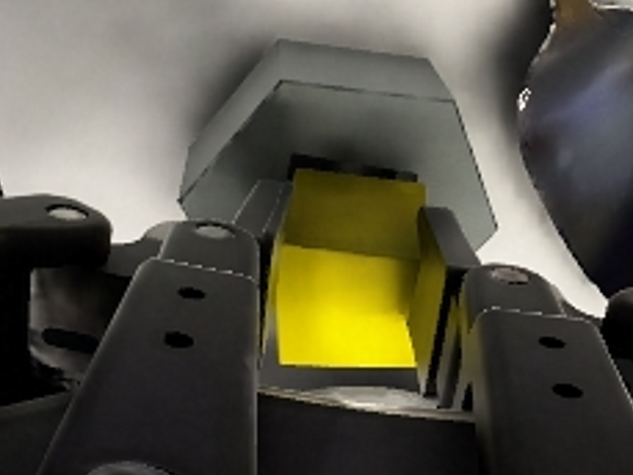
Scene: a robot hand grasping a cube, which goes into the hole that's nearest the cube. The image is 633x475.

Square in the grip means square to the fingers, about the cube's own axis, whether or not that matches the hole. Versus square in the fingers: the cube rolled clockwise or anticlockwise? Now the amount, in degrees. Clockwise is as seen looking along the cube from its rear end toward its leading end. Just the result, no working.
8° anticlockwise
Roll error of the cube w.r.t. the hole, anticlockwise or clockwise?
anticlockwise
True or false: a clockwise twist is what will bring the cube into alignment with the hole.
True
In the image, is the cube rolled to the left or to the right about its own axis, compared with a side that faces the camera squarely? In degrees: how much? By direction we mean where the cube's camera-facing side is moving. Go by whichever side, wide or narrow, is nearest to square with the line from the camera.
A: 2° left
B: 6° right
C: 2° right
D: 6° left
D
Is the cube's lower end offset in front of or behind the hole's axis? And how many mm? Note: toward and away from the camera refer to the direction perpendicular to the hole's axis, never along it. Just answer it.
1.0 mm behind
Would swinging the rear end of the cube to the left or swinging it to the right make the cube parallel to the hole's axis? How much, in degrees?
12° right
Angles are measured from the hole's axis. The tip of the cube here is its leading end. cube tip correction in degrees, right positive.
-12
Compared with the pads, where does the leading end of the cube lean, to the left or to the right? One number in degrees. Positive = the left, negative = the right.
-2
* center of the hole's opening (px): [344, 221]
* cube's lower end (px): [359, 231]
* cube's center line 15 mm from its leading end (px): [353, 271]
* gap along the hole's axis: 3.7 mm
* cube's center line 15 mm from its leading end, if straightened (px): [369, 271]
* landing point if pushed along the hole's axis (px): [357, 222]
